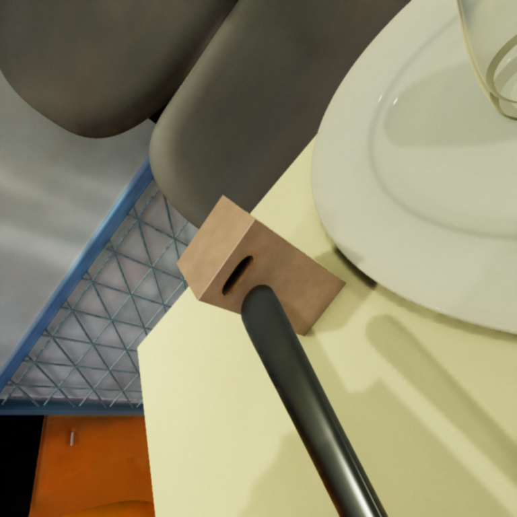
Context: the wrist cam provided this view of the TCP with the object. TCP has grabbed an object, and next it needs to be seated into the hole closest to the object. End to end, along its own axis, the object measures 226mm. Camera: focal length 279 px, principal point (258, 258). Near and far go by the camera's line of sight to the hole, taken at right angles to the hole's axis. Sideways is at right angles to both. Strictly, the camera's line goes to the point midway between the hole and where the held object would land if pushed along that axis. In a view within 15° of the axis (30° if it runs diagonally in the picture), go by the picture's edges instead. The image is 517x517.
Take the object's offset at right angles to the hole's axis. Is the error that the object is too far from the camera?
Yes

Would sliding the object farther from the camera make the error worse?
Yes

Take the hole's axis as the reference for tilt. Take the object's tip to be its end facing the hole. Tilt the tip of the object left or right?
Left

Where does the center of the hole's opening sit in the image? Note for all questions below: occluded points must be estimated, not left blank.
(237, 275)

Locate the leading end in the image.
(249, 291)

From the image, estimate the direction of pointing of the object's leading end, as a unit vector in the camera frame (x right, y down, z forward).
[-0.35, -0.53, 0.77]

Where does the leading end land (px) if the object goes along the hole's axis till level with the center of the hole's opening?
(238, 278)

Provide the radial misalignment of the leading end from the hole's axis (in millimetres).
2
